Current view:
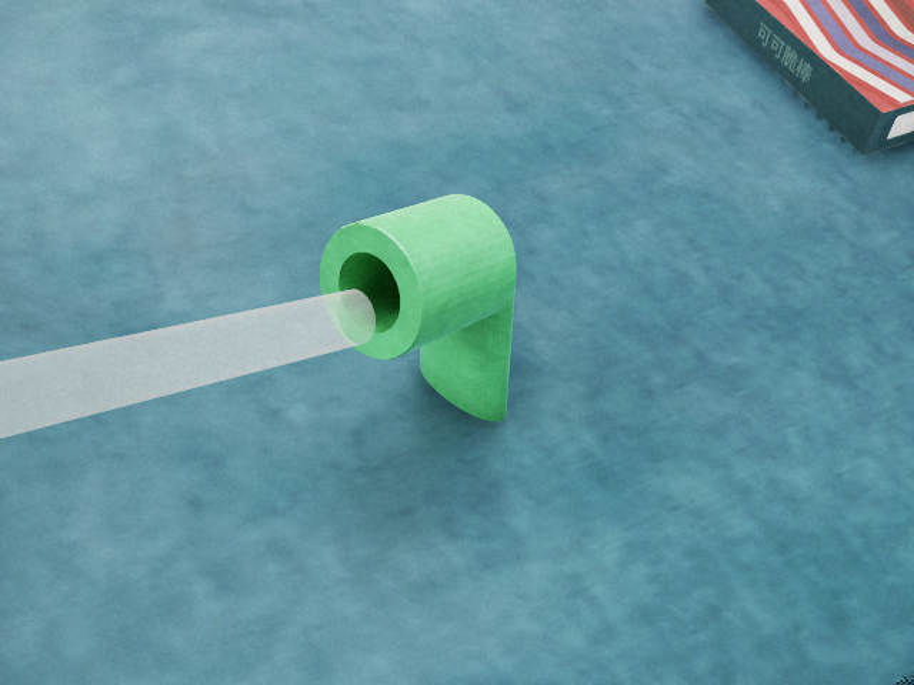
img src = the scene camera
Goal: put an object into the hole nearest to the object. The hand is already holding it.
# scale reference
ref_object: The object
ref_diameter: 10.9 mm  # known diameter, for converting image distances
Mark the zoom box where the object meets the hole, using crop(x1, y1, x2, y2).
crop(150, 150, 440, 440)
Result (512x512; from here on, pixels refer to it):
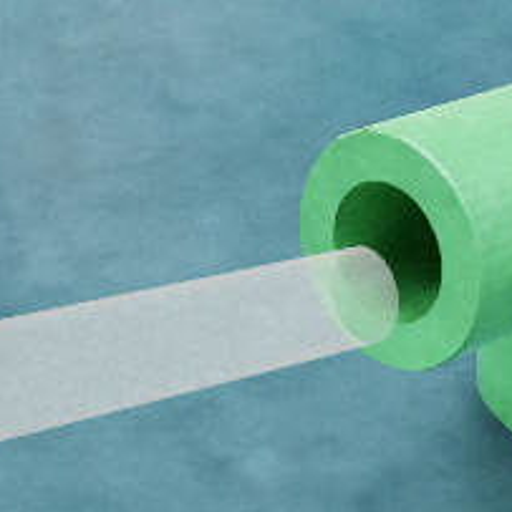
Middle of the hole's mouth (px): (386, 253)
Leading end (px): (364, 295)
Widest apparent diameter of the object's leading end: 99 px
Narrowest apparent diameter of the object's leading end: 63 px
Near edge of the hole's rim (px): (435, 233)
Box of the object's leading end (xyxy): [332, 246, 398, 343]
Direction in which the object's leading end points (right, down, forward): [0.68, -0.19, 0.71]
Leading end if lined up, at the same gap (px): (368, 259)
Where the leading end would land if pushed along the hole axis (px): (383, 287)
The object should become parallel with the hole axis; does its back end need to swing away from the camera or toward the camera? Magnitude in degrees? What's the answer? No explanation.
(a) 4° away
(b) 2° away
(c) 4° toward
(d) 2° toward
d
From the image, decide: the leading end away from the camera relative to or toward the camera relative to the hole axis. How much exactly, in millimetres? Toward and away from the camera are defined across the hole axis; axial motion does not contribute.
Away, 3 mm
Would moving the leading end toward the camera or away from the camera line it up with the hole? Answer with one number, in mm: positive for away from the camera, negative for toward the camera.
-3
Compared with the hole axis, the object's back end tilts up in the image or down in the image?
Up
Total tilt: 7°
